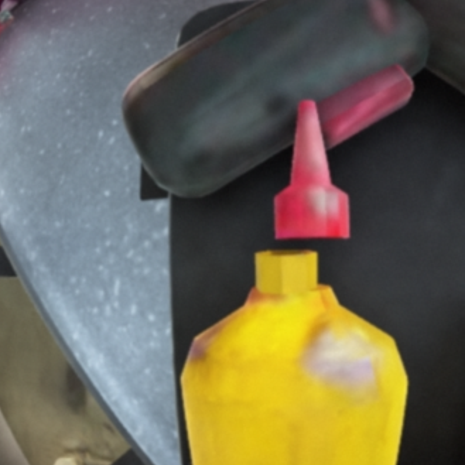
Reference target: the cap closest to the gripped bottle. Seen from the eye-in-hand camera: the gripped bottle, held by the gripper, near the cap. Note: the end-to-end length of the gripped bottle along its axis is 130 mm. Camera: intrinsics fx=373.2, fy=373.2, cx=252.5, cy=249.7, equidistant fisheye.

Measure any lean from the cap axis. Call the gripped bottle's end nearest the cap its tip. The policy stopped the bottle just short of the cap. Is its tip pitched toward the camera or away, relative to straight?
Its tip is pitched toward the camera.
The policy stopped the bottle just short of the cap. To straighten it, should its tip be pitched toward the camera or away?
Its tip should be pitched away from the camera.
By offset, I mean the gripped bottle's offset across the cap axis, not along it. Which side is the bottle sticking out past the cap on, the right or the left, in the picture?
left
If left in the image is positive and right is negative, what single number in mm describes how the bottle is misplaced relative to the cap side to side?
+7 mm
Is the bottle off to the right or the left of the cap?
It's off to the left.
